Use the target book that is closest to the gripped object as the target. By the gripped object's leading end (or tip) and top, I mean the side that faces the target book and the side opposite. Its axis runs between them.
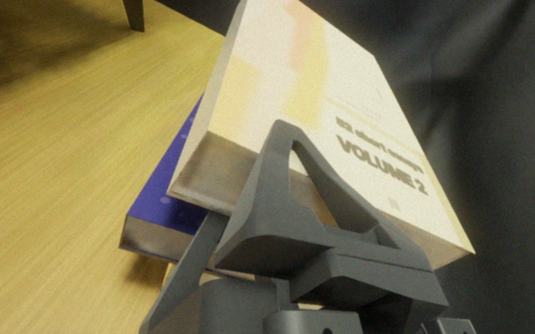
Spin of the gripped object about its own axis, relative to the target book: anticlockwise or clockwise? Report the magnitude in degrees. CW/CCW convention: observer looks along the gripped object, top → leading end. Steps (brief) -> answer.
Across its leading end, its midline runs from (216, 60) to (371, 148)
Matched to the target book, that would run from (218, 56) to (373, 154)
So it's rolled about 6° anticlockwise
Answer: anticlockwise, 6°

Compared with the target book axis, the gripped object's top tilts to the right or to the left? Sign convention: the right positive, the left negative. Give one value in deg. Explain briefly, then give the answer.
Leading end at (303, 110)
30 mm back along its center line: (324, 86)
If it were straight, that would be at (320, 82)
The difference has a component of 5.7 px to the right
At about 1.18 px/mm, that's 5.7 / 1.18 = 4.8 mm
Its top leans asin(4.8 / 30) = 9° that way, so its leading end points to the left
Answer: 9

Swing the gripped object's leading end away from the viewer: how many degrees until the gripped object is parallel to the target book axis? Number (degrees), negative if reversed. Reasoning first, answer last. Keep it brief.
If it were straight, the gripped object would be seen about 64° from end-on
It's seen about 64° from end-on
Its top leans 64 - 64 = 0°
Answer: 0

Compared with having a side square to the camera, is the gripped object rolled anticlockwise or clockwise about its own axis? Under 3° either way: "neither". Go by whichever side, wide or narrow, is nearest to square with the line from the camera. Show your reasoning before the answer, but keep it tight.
Across its leading end, its midline runs from (216, 60) to (371, 148)
Square to the camera, that would run from (231, 46) to (373, 171)
So it's rolled about 25° anticlockwise
Answer: anticlockwise

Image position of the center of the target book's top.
(295, 130)

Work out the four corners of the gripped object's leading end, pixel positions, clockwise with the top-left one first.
(236, 7), (349, 82), (415, 281), (165, 194)

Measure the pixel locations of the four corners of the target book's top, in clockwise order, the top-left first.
(234, 42), (355, 100), (416, 305), (124, 214)

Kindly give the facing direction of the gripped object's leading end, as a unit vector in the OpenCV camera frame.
[-0.57, 0.62, 0.54]

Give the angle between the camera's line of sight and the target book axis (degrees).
60°

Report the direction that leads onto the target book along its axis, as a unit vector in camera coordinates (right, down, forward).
[-0.44, 0.72, 0.54]

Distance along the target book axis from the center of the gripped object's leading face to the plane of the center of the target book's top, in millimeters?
22.7 mm

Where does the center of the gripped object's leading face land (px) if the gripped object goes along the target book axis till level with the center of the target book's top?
(292, 128)
